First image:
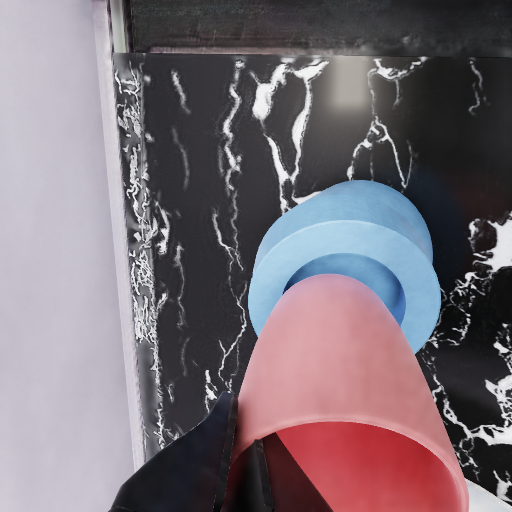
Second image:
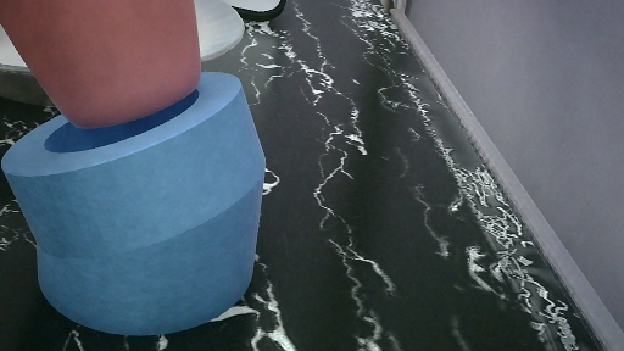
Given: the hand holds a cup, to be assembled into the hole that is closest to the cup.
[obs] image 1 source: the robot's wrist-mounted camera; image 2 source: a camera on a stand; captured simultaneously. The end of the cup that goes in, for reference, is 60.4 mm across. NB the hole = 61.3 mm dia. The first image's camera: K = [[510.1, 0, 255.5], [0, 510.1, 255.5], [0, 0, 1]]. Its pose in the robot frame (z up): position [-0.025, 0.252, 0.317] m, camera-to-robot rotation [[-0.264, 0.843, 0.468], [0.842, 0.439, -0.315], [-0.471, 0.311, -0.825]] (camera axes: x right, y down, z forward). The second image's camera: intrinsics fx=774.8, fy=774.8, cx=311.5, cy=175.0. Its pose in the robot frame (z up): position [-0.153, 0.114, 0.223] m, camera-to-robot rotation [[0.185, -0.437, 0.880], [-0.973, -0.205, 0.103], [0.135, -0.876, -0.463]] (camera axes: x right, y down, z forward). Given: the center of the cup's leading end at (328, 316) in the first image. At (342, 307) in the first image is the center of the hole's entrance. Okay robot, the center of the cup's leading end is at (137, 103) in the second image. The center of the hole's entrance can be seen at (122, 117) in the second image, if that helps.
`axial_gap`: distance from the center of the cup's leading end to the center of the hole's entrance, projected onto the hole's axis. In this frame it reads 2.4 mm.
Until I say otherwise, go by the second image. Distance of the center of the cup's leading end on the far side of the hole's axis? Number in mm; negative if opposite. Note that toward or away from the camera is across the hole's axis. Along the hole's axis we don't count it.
2.4
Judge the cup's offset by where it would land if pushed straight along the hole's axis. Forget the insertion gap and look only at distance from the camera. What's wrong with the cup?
Too far from the camera.
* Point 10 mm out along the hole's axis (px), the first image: (343, 319)
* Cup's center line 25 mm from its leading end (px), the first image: (330, 347)
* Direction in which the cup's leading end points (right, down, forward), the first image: [0.10, -0.46, 0.88]
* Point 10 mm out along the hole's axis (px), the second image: (113, 93)
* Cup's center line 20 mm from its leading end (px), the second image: (119, 54)
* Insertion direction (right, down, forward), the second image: [0.26, 0.88, 0.38]
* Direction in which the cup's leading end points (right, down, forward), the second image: [0.26, 0.88, 0.38]
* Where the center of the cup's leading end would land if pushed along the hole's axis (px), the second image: (140, 109)
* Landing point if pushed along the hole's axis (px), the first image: (328, 313)
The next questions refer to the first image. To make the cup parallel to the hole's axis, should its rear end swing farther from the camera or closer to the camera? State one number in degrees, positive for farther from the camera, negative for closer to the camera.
0.0
